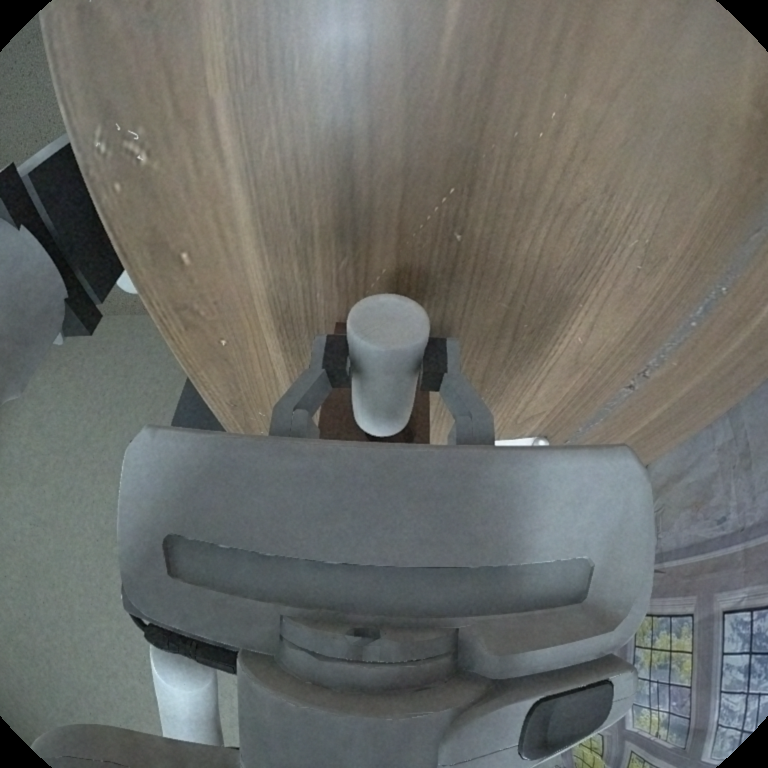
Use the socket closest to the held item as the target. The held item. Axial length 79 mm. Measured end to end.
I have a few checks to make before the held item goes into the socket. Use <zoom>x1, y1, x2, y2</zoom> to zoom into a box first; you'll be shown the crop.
<zoom>280, 290, 510, 520</zoom>
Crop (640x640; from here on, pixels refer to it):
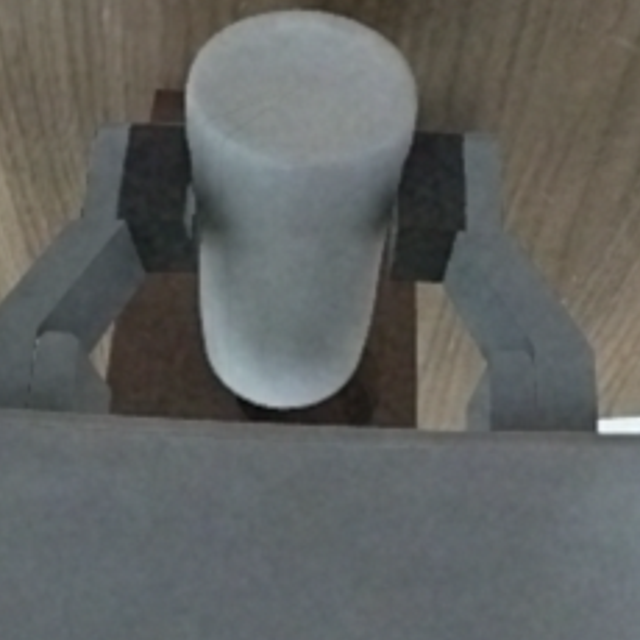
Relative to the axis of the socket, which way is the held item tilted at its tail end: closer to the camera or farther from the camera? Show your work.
Leading end at x=283, y=343
50 mm back along its center line: x=293, y=203
If it were straight, that would be at x=296, y=196
The difference has a component of 6.7 px closer to the camera
At about 5.1 px/mm, that's 6.7 / 5.1 = 1.3 mm
Its tail end leans asin(1.3 / 50) = 1° that way, so its leading end points farther from the camera
=> closer
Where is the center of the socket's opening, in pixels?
x=307, y=381
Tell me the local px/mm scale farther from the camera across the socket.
4.1
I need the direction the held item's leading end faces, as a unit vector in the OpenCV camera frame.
[-0.04, 0.52, 0.86]
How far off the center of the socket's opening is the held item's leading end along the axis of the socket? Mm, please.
16.6 mm
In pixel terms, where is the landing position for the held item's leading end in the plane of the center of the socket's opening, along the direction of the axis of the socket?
x=280, y=378
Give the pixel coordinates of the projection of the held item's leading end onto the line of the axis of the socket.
x=313, y=346
